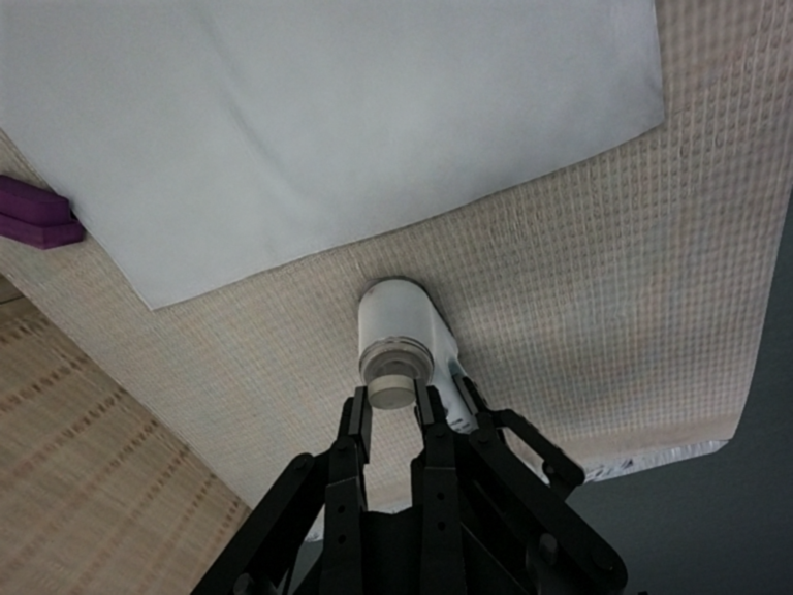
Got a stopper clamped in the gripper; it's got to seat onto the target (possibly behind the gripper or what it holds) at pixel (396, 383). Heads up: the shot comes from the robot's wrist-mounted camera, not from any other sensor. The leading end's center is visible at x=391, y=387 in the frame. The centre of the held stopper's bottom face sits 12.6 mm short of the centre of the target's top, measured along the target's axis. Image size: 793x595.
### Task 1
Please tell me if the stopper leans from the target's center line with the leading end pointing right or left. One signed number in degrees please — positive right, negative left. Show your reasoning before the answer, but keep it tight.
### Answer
Leading end at x=391, y=387
10 mm back along its center line: x=392, y=402
If it were straight, that would be at x=391, y=399
The difference has a component of 1.6 px right
At about 1.64 px/mm, that's 1.6 / 1.64 = 1.0 mm
Its back end leans asin(1.0 / 10) = 6° that way, so its leading end points left
=> -6
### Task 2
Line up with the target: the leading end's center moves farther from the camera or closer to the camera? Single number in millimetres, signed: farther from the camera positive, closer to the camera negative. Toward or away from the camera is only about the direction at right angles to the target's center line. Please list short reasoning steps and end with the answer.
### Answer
Leading end at x=391, y=387, target at x=396, y=383
Gap along the axis ≈ 12.6 mm
Pushed straight on, it lands at x=391, y=373
Its miss has a component of 9.4 px closer to the camera
Scale that way ≈ 1.13 px/mm
Offset = 9.4 / 1.13 = 8.3 mm
=> +8.3
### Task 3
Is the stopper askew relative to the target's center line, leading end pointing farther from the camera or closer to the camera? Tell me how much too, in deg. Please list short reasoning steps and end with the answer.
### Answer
If it were straight, the stopper would be seen about 43° from end-on
It's seen about 63° from end-on
Its back end leans 63 - 43 = 20° farther from the camera, so its leading end points closer to the camera
=> 20° closer
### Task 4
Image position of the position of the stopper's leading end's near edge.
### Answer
x=392, y=374
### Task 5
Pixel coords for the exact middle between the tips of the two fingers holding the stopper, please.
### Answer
x=392, y=400
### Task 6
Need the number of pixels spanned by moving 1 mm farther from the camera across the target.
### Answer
1.1
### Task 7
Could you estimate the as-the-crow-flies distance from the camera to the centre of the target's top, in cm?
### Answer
19.5 cm
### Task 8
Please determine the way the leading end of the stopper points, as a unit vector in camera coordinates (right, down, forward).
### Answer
[-0.10, -0.69, 0.72]
